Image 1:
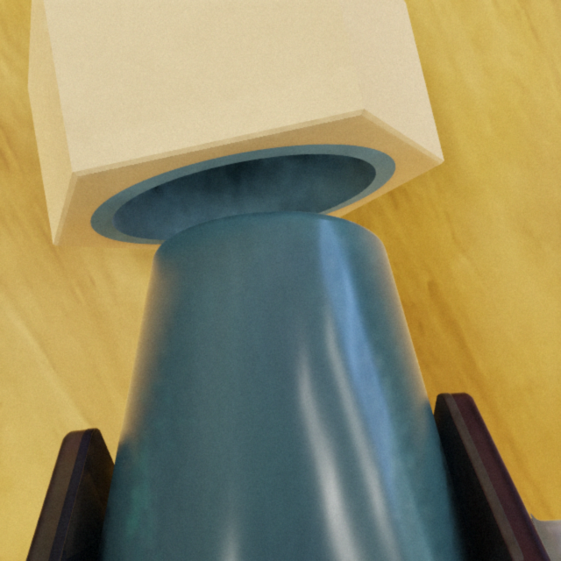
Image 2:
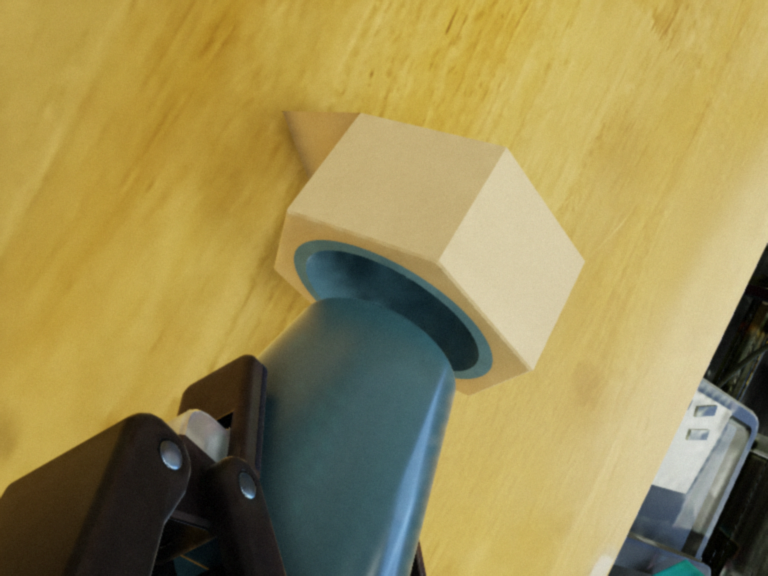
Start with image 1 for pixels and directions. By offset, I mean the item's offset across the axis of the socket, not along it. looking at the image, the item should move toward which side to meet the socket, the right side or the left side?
the left side
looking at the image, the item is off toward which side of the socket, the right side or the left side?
the right side
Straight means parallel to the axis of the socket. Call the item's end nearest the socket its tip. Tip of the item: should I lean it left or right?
Left.
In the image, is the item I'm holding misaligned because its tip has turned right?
Yes
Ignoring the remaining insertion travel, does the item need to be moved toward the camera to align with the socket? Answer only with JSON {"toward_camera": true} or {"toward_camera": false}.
{"toward_camera": false}
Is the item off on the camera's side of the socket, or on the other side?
the camera's side
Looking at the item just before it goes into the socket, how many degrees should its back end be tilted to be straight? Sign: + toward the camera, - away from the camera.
-13.0°
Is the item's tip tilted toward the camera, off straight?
No.
